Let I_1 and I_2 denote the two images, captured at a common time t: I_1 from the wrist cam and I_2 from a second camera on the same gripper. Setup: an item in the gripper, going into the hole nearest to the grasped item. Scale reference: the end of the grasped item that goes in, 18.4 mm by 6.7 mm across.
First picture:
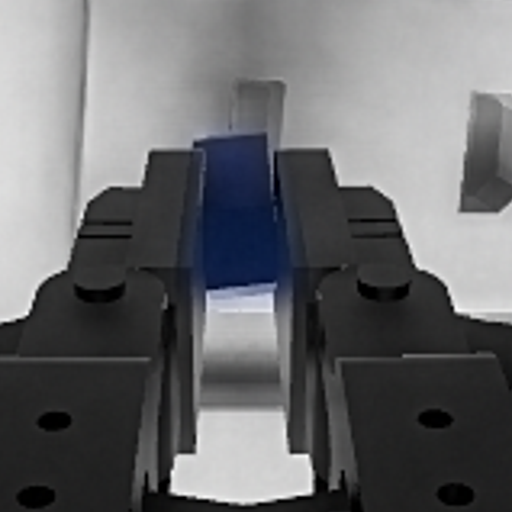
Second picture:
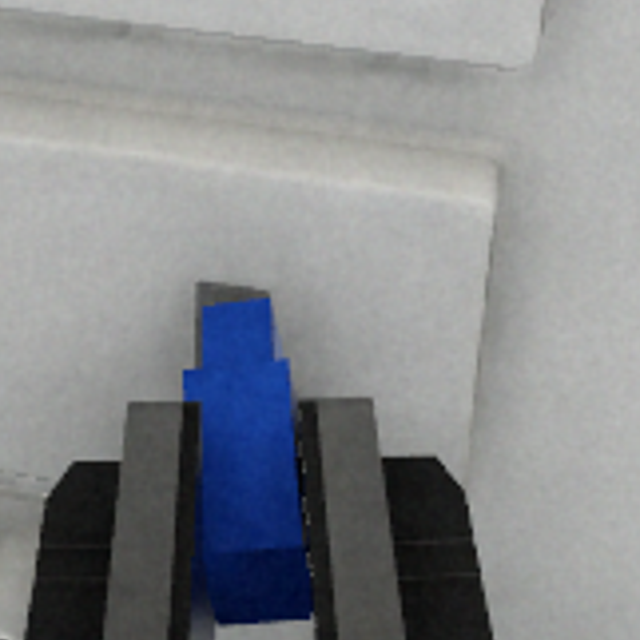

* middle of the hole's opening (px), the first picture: (255, 146)
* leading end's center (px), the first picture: (238, 198)
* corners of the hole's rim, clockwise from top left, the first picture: (234, 78), (286, 80), (275, 213), (224, 212)
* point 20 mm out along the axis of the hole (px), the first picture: (284, 177)
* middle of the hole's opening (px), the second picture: (231, 355)
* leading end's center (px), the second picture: (252, 369)
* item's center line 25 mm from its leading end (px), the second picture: (259, 580)
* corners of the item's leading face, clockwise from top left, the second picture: (201, 305), (270, 297), (301, 431), (235, 437)
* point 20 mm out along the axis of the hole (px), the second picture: (197, 505)
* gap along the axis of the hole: 0.72 cm
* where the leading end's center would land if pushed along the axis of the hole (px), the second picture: (263, 318)
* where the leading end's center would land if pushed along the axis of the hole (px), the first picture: (230, 186)
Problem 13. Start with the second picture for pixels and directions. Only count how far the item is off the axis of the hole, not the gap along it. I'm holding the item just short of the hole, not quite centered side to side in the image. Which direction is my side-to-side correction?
Leftward.
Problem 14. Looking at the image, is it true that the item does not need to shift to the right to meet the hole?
Yes
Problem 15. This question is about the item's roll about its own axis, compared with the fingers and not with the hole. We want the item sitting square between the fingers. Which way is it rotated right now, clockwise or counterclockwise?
Right now it's rotated counterclockwise, by 7°.
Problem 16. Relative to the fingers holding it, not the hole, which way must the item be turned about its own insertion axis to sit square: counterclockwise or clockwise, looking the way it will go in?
Clockwise
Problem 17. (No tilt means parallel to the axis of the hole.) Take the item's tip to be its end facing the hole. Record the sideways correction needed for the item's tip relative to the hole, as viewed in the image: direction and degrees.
Right, 10°
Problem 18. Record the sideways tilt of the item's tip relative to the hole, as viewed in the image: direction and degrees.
Left, 10°
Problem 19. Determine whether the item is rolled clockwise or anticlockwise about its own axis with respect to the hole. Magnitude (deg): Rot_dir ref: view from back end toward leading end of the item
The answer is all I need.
anticlockwise, 11°
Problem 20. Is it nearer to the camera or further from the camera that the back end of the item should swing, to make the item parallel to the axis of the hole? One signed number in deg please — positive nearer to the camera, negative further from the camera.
-1
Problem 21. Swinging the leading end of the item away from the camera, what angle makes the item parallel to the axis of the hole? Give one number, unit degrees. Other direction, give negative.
-1
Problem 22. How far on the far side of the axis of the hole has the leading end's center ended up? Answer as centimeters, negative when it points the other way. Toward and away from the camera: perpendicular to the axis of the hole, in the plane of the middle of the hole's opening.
-0.63
